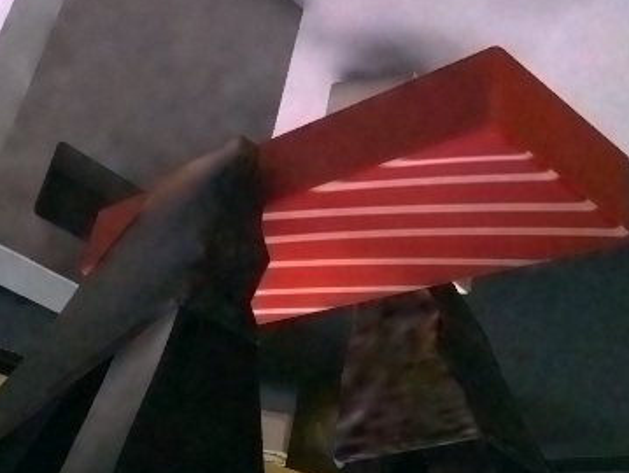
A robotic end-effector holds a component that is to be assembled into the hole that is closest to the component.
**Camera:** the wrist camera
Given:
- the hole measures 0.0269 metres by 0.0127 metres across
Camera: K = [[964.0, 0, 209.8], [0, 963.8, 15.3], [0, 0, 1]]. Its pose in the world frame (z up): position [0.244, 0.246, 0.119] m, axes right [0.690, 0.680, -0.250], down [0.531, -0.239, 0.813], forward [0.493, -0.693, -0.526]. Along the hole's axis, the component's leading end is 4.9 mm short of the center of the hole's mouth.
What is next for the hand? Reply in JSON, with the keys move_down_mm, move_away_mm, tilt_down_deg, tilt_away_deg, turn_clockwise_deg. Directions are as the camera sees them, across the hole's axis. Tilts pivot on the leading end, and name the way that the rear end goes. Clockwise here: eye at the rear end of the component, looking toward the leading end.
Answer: {"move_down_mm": -10.5, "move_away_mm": -2.9, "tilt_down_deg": 8, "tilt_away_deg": 2, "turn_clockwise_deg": -2}
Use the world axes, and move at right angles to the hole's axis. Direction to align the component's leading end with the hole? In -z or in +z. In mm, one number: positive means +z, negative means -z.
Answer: -8
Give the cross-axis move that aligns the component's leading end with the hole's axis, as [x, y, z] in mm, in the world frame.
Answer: [-7.7, 0.0, -7.7]
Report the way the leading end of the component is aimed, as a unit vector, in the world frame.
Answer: [0.10, -0.99, 0.10]
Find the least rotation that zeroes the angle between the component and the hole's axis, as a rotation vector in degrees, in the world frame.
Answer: [5, 0, -6]
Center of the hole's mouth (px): (110, 212)
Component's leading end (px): (150, 274)
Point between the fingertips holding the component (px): (318, 198)
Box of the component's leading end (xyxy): [76, 208, 216, 339]
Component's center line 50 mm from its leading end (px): (389, 200)
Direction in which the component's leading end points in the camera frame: [-0.63, 0.37, 0.69]
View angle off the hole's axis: 38°
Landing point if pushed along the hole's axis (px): (130, 276)
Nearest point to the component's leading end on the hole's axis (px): (128, 209)
